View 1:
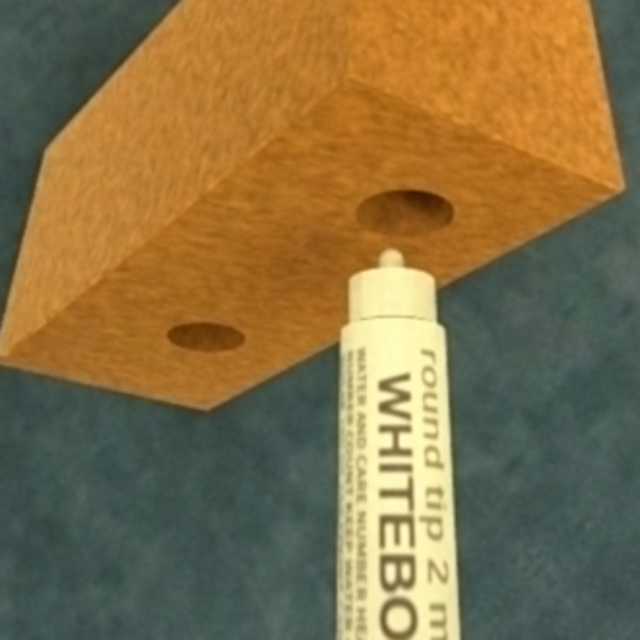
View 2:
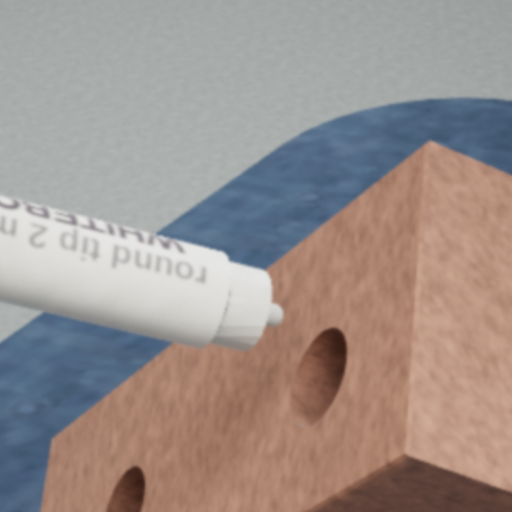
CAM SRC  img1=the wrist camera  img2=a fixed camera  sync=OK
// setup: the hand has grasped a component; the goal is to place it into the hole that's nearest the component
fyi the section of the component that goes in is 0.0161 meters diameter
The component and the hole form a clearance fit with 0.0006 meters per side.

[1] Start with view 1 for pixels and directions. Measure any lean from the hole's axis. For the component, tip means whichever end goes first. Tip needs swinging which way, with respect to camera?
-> Away from the camera.

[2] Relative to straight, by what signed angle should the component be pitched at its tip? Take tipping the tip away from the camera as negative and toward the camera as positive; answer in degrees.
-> -7°

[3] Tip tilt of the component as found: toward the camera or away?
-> As found, the tip is tilted 7° toward the camera.

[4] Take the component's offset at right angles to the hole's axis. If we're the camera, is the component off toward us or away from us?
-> toward us

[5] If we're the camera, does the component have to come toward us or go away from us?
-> away from us

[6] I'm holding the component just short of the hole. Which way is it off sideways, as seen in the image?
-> Left.
